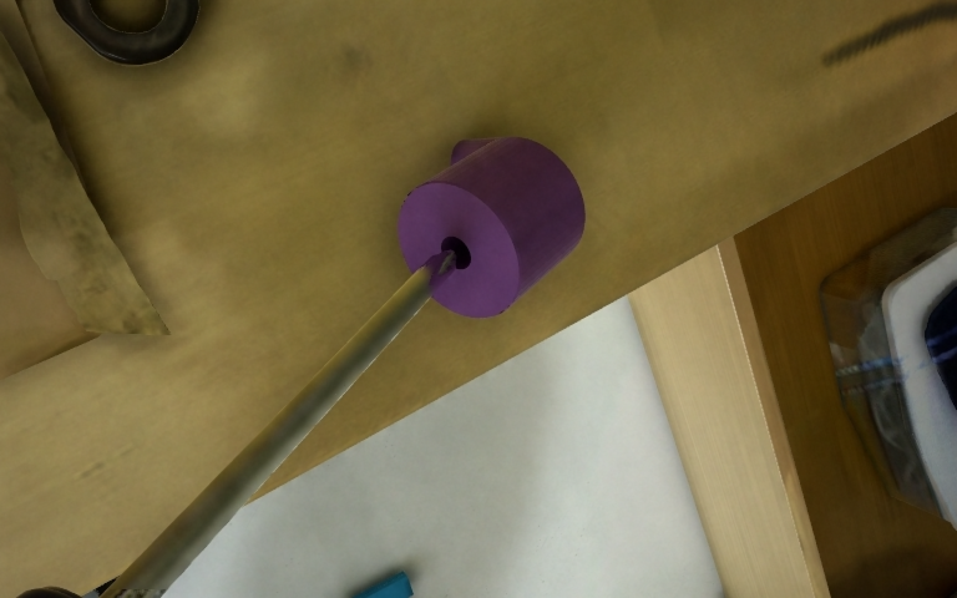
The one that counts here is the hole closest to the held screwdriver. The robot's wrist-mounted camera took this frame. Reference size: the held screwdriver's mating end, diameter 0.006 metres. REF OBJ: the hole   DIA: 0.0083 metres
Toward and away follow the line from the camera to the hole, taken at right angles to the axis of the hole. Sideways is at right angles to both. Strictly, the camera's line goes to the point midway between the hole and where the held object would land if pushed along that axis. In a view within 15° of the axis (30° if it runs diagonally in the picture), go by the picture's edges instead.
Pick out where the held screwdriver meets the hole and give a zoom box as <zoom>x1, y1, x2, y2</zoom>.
<zoom>360, 210, 510, 360</zoom>
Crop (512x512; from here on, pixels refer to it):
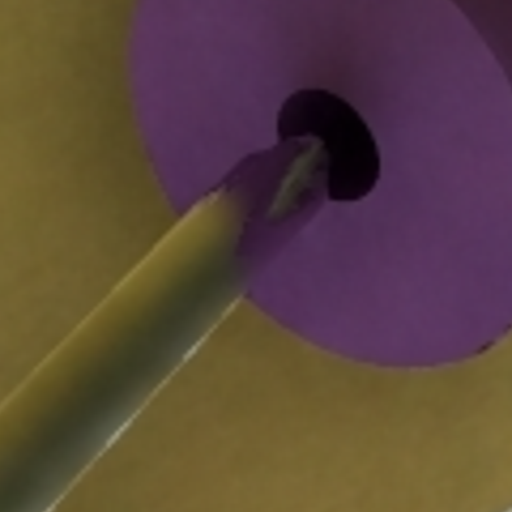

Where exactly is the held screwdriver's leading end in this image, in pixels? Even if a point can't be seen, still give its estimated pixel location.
(313, 149)

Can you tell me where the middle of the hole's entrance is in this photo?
(327, 145)

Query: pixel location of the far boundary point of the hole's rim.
(293, 170)

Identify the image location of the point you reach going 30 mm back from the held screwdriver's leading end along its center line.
(83, 396)

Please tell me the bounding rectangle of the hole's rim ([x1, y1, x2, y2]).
[277, 88, 379, 201]

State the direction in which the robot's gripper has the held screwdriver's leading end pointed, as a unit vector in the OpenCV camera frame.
[0.41, -0.51, 0.75]

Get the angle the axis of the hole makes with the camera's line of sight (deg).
47 degrees

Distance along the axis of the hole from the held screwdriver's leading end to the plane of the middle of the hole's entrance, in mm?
2 mm

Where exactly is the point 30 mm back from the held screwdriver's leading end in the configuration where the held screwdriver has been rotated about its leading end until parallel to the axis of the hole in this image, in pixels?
(9, 372)

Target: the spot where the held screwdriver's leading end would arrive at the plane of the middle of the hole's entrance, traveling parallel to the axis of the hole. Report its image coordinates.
(327, 139)

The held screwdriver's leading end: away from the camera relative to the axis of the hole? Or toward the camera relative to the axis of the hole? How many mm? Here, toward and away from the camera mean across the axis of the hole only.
0 mm

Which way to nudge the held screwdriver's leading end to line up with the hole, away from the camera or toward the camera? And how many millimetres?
0 mm

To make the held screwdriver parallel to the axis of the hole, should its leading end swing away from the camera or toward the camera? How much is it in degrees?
Toward, 7 degrees

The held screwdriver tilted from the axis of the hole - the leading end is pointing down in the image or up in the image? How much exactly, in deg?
Up, 7 degrees

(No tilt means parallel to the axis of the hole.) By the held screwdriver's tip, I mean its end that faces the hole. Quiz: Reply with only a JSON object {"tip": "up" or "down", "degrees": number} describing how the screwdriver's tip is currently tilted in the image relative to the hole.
{"tip": "up", "degrees": 7}
